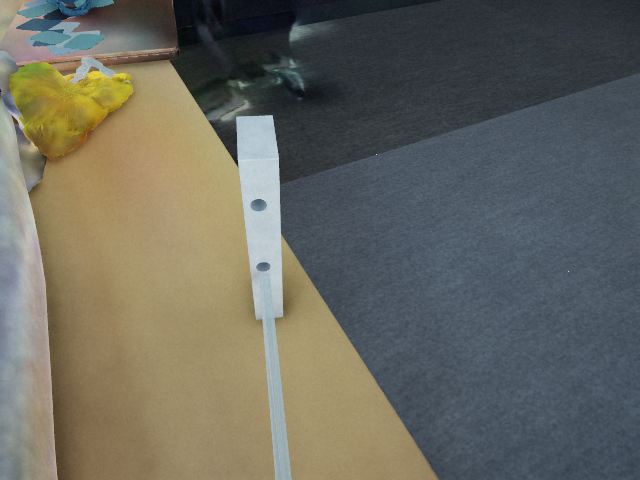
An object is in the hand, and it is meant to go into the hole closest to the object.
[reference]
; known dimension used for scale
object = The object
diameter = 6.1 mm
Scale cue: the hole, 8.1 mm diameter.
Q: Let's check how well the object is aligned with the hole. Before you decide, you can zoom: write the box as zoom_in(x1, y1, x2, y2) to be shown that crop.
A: zoom_in(210, 230, 310, 330)
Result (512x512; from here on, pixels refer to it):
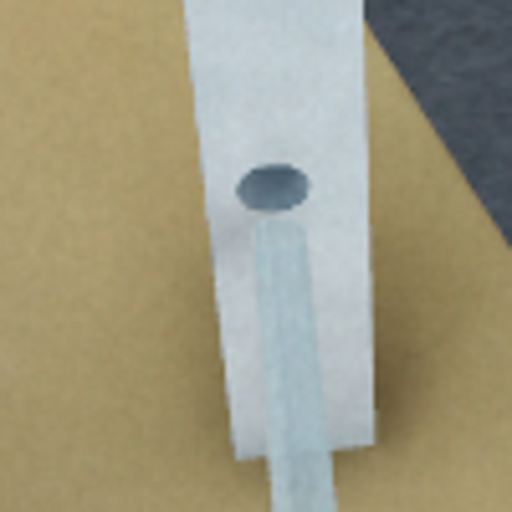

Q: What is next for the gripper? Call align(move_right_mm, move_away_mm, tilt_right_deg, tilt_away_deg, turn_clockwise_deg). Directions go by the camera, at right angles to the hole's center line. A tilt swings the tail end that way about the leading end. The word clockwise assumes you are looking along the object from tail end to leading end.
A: align(-0.2, -3.6, -1, 1, 0)
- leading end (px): [278, 234]
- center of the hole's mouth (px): [273, 189]
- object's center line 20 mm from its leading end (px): [292, 381]
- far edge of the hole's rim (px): [275, 212]
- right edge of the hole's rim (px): [310, 185]
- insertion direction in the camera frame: [-0.15, -0.72, 0.68]
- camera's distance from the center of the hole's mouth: 23.8 cm
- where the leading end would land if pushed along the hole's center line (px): [276, 209]
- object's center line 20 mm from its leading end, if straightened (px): [290, 384]
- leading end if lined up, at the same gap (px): [275, 214]
